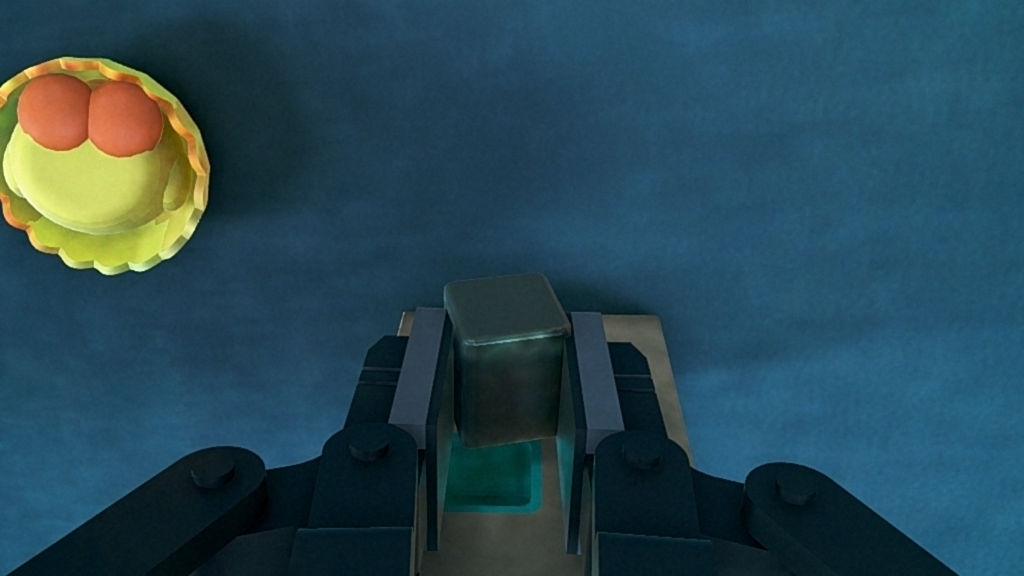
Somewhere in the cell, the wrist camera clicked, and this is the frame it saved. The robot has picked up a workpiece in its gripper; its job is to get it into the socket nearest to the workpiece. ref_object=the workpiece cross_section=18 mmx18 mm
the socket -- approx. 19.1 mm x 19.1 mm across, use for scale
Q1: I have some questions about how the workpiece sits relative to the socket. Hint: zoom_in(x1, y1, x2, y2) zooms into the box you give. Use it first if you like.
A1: zoom_in(330, 236, 670, 576)
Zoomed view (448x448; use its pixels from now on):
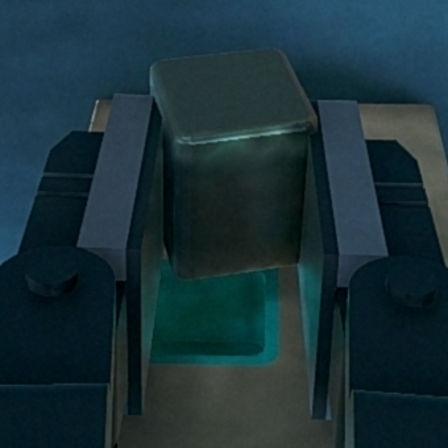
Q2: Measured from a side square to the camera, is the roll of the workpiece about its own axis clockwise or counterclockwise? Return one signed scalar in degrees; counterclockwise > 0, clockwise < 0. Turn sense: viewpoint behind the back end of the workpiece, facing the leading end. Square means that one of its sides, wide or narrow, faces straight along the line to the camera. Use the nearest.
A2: 15
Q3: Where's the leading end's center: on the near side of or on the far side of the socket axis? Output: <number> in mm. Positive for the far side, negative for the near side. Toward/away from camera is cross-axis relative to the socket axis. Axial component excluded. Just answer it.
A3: 0
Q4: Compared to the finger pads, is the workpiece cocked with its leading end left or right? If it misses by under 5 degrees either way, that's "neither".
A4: neither
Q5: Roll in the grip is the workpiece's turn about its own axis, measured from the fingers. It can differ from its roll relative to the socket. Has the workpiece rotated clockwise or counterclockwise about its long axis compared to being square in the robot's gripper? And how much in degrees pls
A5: 15 degrees counterclockwise
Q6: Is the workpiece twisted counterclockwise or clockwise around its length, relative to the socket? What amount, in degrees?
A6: 15 degrees counterclockwise
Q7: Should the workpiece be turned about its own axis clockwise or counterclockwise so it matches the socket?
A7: Clockwise
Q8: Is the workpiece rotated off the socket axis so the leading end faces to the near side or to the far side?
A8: Far side
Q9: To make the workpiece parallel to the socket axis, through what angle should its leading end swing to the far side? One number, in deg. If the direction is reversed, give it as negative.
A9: -6
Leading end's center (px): (227, 230)
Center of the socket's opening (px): (196, 308)
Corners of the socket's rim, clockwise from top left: (134, 266), (265, 268), (265, 356), (119, 353)
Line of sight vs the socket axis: 52 degrees
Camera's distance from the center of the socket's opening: 17.4 cm
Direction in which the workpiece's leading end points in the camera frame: [-0.03, 0.84, 0.54]
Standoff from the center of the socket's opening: 13 mm
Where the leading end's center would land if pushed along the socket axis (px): (227, 308)
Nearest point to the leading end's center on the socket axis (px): (195, 231)
